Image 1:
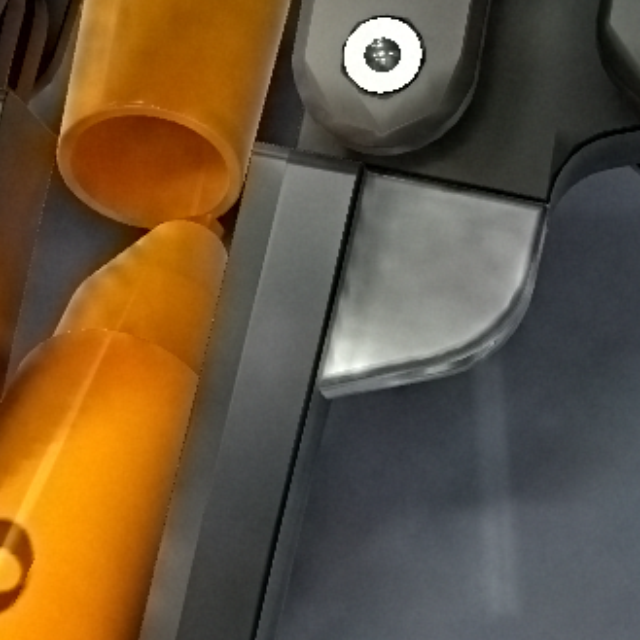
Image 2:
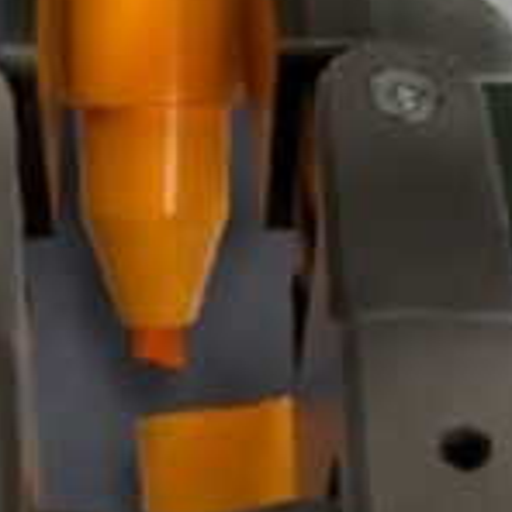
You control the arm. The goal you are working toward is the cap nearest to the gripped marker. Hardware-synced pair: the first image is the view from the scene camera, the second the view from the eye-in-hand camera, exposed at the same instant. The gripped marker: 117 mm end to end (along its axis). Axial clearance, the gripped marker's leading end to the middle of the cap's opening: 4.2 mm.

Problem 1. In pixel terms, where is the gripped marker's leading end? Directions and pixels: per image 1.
[197, 220]

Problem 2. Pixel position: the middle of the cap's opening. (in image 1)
[149, 169]

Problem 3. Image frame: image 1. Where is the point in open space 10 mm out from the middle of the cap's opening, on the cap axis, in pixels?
[129, 260]

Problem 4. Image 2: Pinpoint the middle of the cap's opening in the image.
[218, 408]

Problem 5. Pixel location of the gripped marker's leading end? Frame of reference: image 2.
[163, 372]

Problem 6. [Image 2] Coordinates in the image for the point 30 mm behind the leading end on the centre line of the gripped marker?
[156, 62]

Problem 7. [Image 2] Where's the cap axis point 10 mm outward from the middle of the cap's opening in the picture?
[204, 306]

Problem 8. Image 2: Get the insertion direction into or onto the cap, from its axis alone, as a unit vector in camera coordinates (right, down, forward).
[0.14, 0.98, -0.10]

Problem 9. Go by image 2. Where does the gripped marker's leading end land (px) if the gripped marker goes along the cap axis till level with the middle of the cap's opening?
[169, 415]

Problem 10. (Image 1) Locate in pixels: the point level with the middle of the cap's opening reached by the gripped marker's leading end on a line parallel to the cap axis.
[204, 183]

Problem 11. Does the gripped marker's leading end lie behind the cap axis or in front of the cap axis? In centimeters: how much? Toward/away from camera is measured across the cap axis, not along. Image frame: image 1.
0.0 cm

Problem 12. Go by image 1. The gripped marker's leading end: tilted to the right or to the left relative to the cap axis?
Right

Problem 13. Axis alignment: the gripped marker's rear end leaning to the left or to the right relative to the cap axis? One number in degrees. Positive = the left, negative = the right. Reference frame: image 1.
8

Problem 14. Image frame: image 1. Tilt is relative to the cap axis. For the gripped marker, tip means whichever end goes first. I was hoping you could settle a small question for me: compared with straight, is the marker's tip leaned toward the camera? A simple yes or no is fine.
No

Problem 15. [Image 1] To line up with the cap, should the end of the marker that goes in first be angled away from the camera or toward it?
toward

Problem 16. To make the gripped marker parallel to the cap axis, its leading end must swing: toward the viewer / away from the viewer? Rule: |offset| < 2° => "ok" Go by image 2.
Toward

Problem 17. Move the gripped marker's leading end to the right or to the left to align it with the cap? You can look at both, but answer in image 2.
Right

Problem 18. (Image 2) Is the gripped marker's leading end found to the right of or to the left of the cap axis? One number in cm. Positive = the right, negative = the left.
-0.5

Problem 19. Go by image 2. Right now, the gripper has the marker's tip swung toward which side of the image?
Left

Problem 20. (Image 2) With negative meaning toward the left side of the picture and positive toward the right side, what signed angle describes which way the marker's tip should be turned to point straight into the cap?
+7°
